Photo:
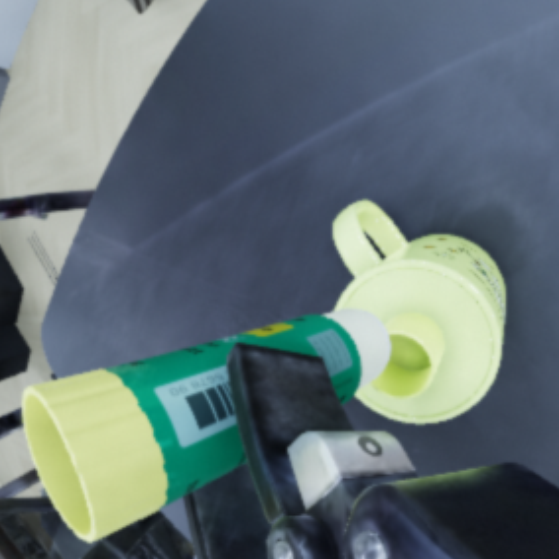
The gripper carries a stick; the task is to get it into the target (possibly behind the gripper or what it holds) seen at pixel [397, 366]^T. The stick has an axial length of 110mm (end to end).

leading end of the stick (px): (360, 343)
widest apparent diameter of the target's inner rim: 67 px
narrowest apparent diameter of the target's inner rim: 60 px
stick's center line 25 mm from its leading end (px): (319, 361)
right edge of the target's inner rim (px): (431, 369)
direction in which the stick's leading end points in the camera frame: [0.50, -0.04, 0.87]
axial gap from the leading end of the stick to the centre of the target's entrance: 23.7 mm
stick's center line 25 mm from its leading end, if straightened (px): (332, 370)
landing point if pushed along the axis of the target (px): (379, 323)
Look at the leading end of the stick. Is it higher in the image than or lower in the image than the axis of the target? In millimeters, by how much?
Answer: 17.4 mm higher
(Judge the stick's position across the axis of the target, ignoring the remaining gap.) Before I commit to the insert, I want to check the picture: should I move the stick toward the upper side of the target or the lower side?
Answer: Move it toward the lower side in the picture.
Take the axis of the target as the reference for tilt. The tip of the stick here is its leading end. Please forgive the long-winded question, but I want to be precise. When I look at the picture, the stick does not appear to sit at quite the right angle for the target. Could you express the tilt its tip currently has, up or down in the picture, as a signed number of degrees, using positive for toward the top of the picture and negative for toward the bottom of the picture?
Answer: -4°
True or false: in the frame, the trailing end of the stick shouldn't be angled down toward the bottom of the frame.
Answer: False
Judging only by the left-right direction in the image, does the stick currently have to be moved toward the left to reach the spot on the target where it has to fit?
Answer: No
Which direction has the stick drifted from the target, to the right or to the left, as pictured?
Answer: It has drifted to the left.
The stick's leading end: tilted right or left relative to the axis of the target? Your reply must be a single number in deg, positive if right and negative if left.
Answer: 11
